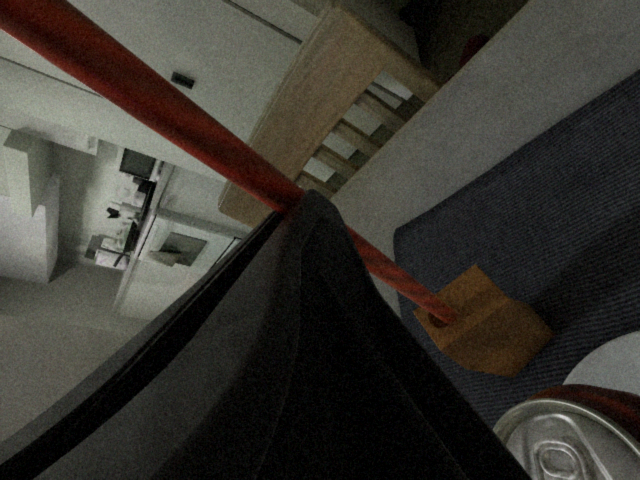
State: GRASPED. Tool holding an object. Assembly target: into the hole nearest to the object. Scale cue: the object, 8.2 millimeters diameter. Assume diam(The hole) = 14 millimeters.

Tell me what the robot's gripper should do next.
Swing the object's back end 6° toward the top of the picture, pivoting on its leading end. Shift the object 5.5 mm to the left and 2.1 mm toward the top of the picture. Then slide it straight in.
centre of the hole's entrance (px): [440, 315]
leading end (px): [449, 316]
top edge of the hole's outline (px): [438, 304]
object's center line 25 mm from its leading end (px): [436, 306]
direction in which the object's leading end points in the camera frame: [0.53, 0.35, 0.78]
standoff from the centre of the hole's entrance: 2.8 mm
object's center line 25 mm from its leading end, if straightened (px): [434, 301]
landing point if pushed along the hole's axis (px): [450, 317]
